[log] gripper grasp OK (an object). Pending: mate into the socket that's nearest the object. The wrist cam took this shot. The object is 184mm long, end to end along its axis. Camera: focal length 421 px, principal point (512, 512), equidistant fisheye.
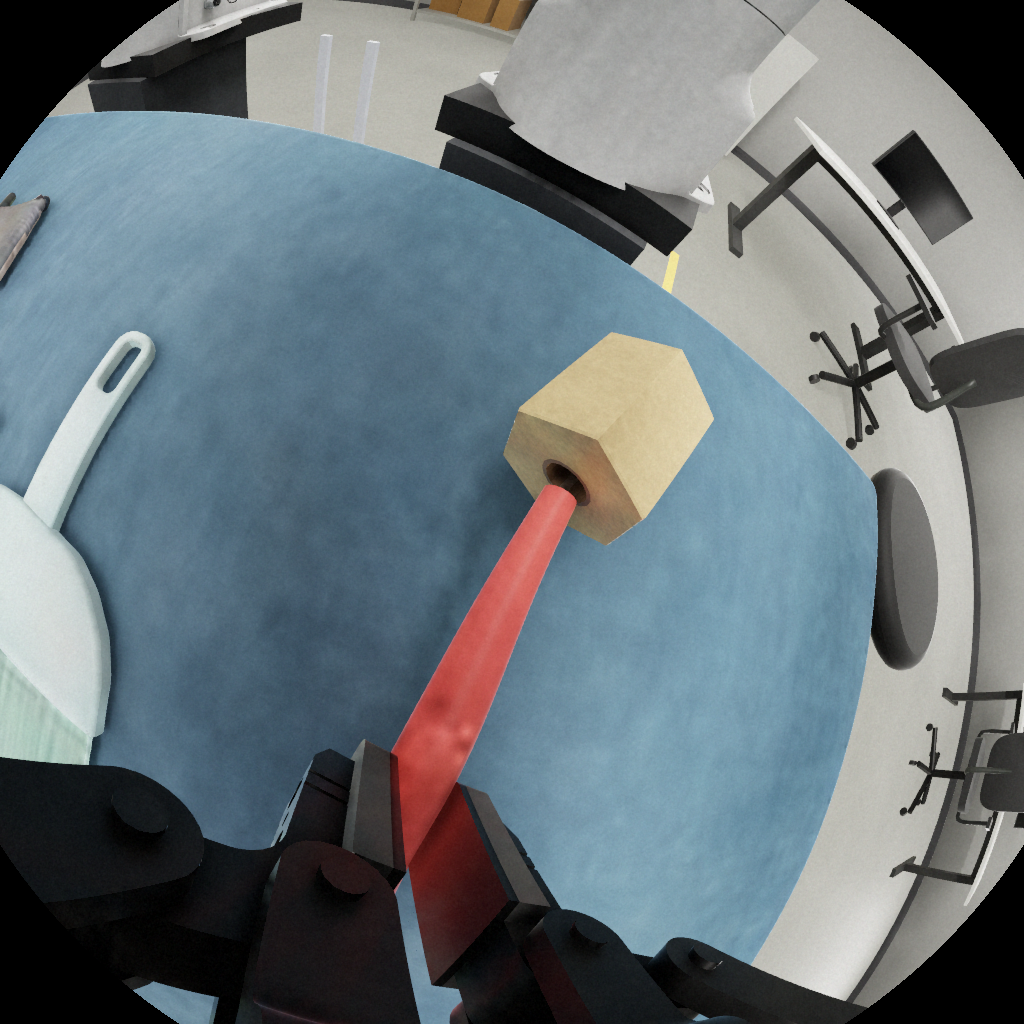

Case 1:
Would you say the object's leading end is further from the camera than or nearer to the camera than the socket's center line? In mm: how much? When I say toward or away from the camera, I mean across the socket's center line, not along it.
0.2 mm further
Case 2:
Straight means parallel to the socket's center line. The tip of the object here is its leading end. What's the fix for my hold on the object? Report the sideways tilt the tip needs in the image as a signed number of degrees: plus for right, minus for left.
13.9°
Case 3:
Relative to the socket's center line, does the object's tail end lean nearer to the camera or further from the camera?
Further
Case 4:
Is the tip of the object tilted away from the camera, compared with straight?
No
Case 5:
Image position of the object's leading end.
(560, 495)
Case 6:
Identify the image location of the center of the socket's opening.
(566, 483)
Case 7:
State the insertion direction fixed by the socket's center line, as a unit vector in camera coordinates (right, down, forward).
[0.65, -0.66, 0.38]
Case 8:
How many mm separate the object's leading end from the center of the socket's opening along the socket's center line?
3.2 mm
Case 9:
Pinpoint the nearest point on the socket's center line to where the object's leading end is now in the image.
(557, 492)
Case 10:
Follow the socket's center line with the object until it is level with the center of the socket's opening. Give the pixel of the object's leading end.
(568, 486)
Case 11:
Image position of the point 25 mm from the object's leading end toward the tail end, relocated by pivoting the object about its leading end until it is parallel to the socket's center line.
(482, 579)
